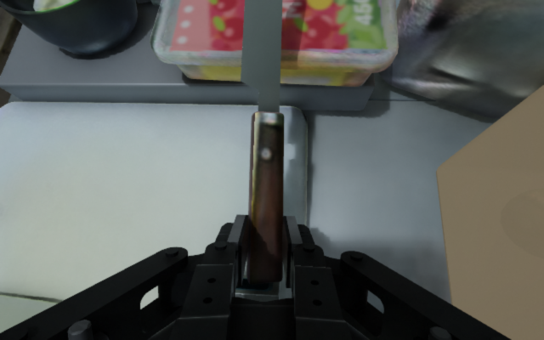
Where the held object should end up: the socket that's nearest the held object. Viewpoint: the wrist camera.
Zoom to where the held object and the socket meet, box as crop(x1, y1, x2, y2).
crop(190, 190, 330, 330)
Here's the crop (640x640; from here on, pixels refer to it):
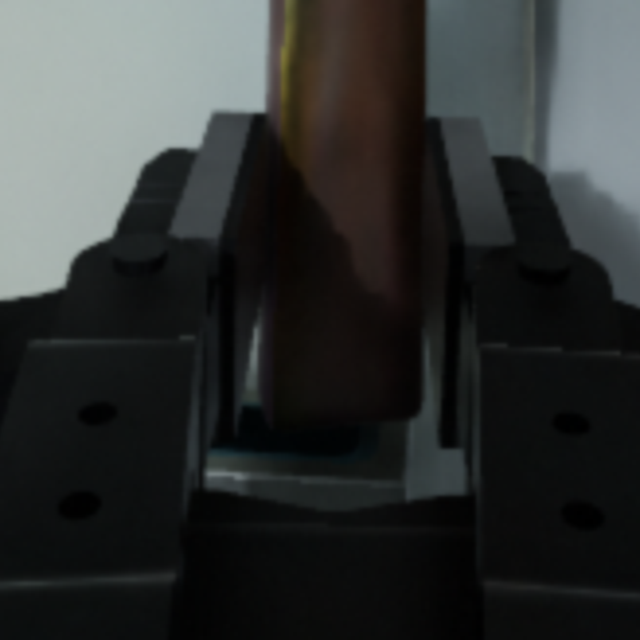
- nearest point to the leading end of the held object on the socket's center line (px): (277, 413)

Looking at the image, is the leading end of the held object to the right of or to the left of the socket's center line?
right

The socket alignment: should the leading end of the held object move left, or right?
left

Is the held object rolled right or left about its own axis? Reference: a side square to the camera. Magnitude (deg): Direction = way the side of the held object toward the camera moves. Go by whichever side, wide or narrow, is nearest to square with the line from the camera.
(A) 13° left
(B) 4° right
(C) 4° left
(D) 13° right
D

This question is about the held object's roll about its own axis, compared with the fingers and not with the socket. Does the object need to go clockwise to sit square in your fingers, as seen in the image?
Yes

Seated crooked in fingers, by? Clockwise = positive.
-13°
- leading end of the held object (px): (339, 413)
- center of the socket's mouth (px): (276, 429)
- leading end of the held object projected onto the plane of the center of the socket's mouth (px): (339, 429)
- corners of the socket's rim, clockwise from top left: (203, 403), (363, 412), (356, 457), (184, 448)

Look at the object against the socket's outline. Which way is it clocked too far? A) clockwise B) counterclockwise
B

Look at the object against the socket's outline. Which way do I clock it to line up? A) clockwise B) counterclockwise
A
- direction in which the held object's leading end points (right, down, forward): [-0.02, 1.00, 0.09]
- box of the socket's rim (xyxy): [184, 403, 363, 457]
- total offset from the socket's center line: 8.0 mm
